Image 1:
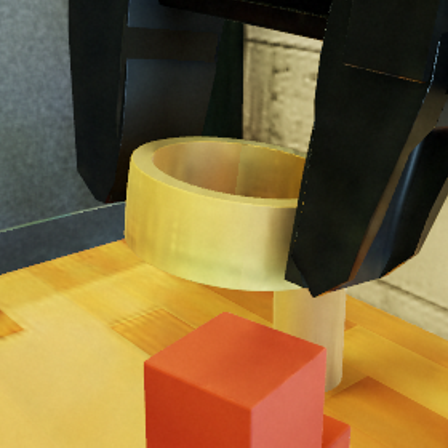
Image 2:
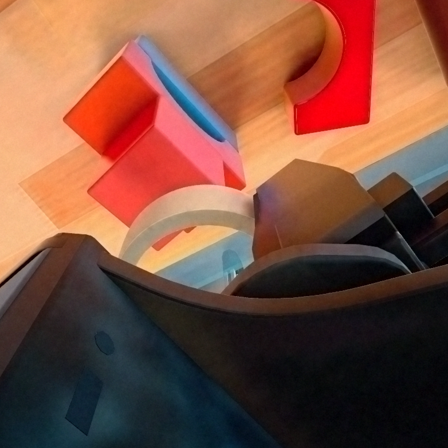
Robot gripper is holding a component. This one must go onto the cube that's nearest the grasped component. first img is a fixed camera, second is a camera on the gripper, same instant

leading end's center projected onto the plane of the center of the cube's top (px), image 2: [204, 202]
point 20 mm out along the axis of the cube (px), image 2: [150, 230]
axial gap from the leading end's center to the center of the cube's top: 32.3 mm
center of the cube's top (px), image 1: [236, 352]

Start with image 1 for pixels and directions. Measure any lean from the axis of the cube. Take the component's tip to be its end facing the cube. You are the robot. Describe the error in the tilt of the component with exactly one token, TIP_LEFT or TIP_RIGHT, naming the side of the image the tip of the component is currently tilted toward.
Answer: TIP_LEFT

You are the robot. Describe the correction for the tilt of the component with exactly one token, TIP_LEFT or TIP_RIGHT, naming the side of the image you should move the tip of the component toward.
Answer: TIP_RIGHT
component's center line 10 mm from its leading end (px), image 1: [242, 192]
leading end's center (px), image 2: [206, 265]
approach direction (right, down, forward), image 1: [-0.01, 0.93, 0.36]
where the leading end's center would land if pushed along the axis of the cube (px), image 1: [235, 390]
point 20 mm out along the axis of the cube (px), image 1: [236, 270]
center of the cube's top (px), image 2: [155, 194]

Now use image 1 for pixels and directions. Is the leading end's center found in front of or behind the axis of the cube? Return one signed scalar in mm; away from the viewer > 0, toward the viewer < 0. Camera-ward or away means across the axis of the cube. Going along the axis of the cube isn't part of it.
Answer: -14.4

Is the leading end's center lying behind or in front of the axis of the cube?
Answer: in front

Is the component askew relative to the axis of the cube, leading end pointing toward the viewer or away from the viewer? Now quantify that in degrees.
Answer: toward, 1 degree
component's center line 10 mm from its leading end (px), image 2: [207, 286]
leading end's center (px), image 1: [235, 243]

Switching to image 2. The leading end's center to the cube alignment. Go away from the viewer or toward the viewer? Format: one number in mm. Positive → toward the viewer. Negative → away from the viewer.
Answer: 1.5

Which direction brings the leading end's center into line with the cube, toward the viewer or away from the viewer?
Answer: toward
